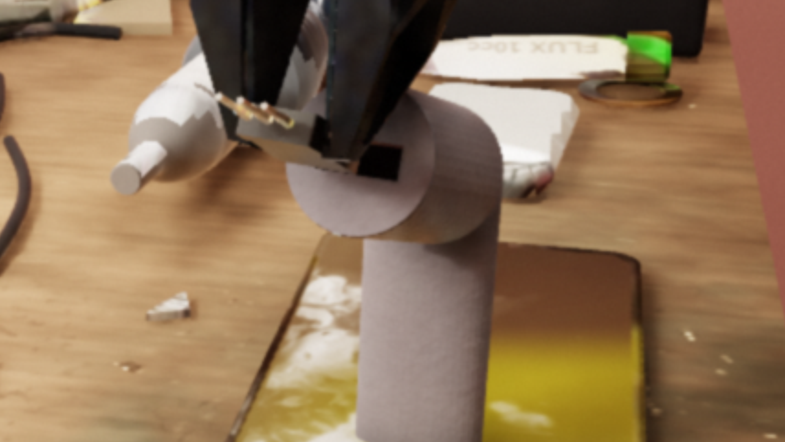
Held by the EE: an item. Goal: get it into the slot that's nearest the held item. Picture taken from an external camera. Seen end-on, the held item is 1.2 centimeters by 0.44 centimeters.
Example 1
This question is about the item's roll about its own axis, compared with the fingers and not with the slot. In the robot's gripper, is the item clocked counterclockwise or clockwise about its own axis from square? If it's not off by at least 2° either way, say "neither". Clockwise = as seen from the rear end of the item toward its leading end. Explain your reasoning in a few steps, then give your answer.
Across its leading end, its midline runs from (318, 168) to (326, 137)
Square in the fingers, that would run from (318, 168) to (325, 137)
So it's rolled about 1° clockwise
So: neither

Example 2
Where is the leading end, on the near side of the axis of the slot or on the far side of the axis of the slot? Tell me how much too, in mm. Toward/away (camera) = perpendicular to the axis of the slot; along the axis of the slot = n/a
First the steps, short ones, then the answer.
Leading end at (322, 152), slot at (358, 157)
Gap along the axis ≈ 5.1 mm
Pushed straight in, it lands at (335, 155)
Its miss has a component of 23.2 px to the far side
Scale that way ≈ 6.54 px/mm
Offset = 23.2 / 6.54 = 3.5 mm
So: Far side, 3.5 mm

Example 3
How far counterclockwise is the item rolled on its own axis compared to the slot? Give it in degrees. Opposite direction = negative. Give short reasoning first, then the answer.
Across its leading end, its midline runs from (318, 168) to (326, 137)
Matched to the slot, that would run from (318, 168) to (325, 137)
So it's rolled about 1° clockwise
So: -1

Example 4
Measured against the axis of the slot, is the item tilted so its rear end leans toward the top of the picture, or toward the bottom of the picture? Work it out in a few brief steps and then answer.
Leading end at (322, 152)
30 mm back along its center line: (244, 100)
If it were straight, that would be at (234, 135)
The difference has a component of 36.0 px toward the top of the picture
At about 8.11 px/mm, that's 36.0 / 8.11 = 4.4 mm
Its rear end leans asin(4.4 / 30) = 8° that way, so its leading end points toward the bottom of the picture
So: Up
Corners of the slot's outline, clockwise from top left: (320, 133), (403, 145), (397, 181), (314, 168)
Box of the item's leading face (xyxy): [280, 131, 364, 174]
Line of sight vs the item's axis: 23°
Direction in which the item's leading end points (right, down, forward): [0.41, 0.10, 0.90]
